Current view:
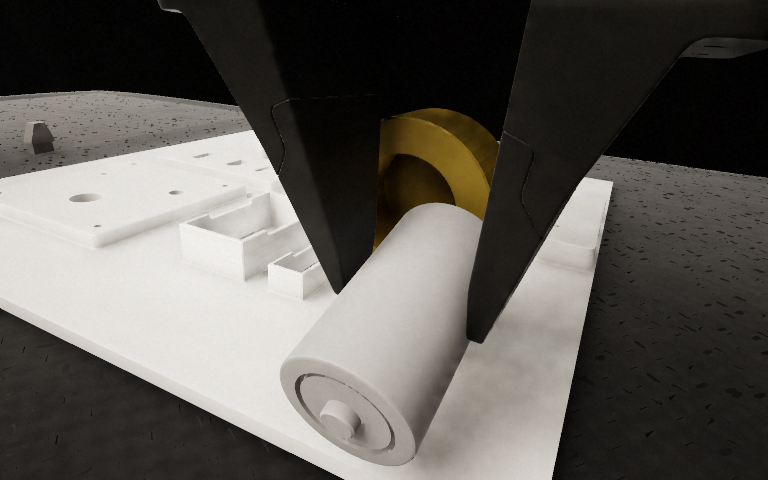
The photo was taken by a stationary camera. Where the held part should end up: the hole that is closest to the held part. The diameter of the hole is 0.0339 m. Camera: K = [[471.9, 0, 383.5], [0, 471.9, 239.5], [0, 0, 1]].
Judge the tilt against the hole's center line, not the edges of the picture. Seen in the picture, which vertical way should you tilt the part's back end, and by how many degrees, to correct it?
Up, 16°
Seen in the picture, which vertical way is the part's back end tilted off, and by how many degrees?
Down, 16°
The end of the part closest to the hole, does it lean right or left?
It leans right.
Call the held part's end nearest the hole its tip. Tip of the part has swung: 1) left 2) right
2
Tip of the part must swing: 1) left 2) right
1
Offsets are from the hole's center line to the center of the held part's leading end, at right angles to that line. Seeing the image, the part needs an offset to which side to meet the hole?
The left
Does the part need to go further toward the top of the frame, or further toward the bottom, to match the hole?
Further toward the top
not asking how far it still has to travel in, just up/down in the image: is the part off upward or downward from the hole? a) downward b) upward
a
